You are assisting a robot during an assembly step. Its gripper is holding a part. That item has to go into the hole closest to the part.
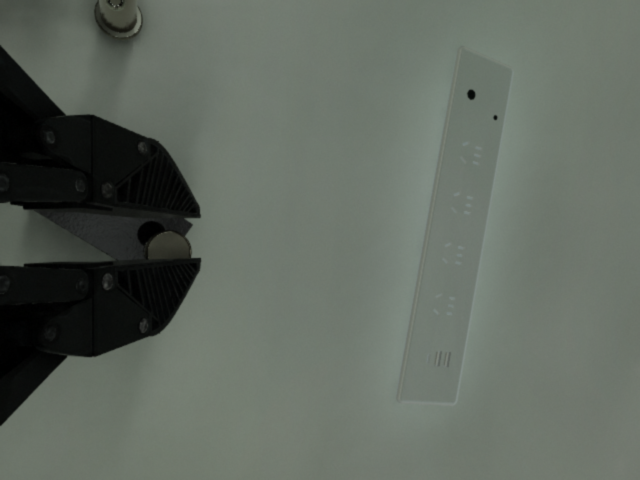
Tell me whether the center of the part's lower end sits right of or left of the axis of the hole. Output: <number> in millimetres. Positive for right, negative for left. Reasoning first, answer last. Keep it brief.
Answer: Leading end at [156, 251], hole at [151, 234]
Gap along the axis ≈ 2.6 mm
Pushed straight in, it lands at [156, 250]
Its miss has a component of 4.2 px right
Scale that way ≈ 1.99 px/mm
Offset = 4.2 / 1.99 = 2.1 mm
Answer: 2.1
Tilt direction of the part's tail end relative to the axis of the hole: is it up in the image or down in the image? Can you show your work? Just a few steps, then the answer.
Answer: Leading end at [156, 251]
50 mm back along its center line: [165, 251]
If it were straight, that would be at [163, 258]
The difference has a component of 6.7 px up in the image
At about 2.31 px/mm, that's 6.7 / 2.31 = 2.9 mm
Its tail end leans asin(2.9 / 50) = 3° that way, so its leading end points down in the image
Answer: Up
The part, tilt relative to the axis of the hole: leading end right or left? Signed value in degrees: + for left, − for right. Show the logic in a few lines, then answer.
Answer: Leading end at [156, 251]
50 mm back along its center line: [165, 251]
If it were straight, that would be at [163, 258]
The difference has a component of 2.6 px right
At about 2.45 px/mm, that's 2.6 / 2.45 = 1.1 mm
Its tail end leans asin(1.1 / 50) = 1° that way, so its leading end points left
Answer: 1
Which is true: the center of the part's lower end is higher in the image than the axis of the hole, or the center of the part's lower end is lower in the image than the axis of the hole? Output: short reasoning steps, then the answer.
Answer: Leading end at [156, 251], hole at [151, 234]
Gap along the axis ≈ 2.6 mm
Pushed straight in, it lands at [156, 250]
Its miss has a component of 16.3 px down in the image
Scale that way ≈ 1.87 px/mm
Offset = 16.3 / 1.87 = 8.7 mm
Answer: Lower
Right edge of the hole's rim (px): [166, 234]
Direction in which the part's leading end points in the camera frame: [-0.40, 0.02, 0.91]
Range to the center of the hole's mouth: 26.1 cm
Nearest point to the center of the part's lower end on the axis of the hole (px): [152, 234]
